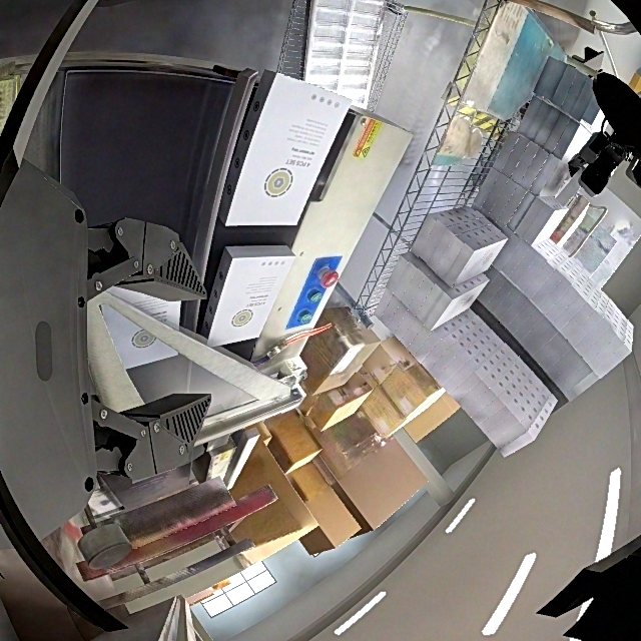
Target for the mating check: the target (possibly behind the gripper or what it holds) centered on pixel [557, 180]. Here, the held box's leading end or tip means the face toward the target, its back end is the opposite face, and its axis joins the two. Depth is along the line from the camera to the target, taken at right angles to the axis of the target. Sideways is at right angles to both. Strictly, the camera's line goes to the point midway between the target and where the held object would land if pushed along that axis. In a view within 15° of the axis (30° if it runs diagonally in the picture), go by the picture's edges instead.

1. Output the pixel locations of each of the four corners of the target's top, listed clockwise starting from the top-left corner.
(559, 159), (573, 165), (554, 196), (537, 196)

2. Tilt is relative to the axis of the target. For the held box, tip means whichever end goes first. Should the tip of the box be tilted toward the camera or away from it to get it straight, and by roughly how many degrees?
Away from the camera, 12°

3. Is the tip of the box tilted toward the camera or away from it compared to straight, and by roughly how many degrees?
Toward the camera, 12°

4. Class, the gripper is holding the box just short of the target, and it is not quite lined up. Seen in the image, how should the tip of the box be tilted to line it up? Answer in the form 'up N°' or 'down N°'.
down 7°

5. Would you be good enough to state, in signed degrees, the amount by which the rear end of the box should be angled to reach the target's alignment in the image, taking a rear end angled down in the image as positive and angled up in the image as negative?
-7°

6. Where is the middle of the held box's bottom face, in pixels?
(567, 182)

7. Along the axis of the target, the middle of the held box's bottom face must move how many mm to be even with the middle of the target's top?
Hard to tell at this size: probably 0 to 90 mm. A closer look would help.

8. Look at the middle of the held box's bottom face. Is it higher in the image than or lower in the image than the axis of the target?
higher

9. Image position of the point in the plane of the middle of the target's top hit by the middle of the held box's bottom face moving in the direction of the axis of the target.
(559, 175)

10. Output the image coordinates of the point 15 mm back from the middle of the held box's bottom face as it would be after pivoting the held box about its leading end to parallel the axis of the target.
(572, 185)

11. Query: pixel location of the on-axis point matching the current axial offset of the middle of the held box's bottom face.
(565, 186)

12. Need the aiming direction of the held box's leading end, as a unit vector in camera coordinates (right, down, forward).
[-0.66, -0.71, 0.23]

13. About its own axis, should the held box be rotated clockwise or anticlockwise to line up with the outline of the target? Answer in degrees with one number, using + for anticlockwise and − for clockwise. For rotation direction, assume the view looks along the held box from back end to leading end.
7

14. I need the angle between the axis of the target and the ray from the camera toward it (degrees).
78°

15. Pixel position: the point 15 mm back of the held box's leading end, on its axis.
(571, 186)
